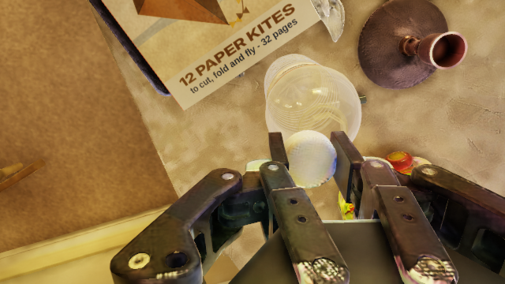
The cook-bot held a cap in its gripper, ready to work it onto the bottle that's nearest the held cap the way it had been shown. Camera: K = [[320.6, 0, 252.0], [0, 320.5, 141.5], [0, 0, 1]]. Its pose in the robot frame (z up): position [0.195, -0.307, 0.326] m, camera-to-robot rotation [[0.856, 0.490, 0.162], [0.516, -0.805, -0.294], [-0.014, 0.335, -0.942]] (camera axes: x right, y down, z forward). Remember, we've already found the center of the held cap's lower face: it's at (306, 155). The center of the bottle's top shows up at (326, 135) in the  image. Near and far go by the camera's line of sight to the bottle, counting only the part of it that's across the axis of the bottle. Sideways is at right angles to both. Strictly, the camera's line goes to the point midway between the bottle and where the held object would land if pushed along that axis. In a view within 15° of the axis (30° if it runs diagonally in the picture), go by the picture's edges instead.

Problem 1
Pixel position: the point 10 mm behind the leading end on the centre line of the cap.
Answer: (310, 163)

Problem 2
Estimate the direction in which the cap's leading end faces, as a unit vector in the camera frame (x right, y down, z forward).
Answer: [-0.02, -0.34, 0.94]

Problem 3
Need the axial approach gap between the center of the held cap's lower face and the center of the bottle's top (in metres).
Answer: 0.011 m

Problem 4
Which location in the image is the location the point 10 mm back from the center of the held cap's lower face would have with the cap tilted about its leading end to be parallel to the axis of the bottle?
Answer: (309, 163)

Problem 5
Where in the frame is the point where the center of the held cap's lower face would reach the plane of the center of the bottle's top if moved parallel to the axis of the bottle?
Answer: (303, 148)

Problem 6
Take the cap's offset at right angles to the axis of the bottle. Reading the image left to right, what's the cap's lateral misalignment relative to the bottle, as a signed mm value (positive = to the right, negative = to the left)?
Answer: -14 mm

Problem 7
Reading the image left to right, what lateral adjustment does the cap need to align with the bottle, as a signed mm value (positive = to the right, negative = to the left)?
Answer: +14 mm

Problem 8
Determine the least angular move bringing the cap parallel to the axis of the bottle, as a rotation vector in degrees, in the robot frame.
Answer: [0, -2, 0]

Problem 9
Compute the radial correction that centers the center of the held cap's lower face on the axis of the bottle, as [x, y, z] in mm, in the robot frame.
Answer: [6.2, 13.1, 0.0]

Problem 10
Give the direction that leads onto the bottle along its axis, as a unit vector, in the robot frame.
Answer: [0.00, 0.00, -1.00]

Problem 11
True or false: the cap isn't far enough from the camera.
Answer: False

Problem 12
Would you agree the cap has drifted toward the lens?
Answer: No

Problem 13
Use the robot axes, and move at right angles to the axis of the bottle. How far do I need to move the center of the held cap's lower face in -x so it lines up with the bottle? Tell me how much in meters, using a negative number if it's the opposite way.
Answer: -0.006
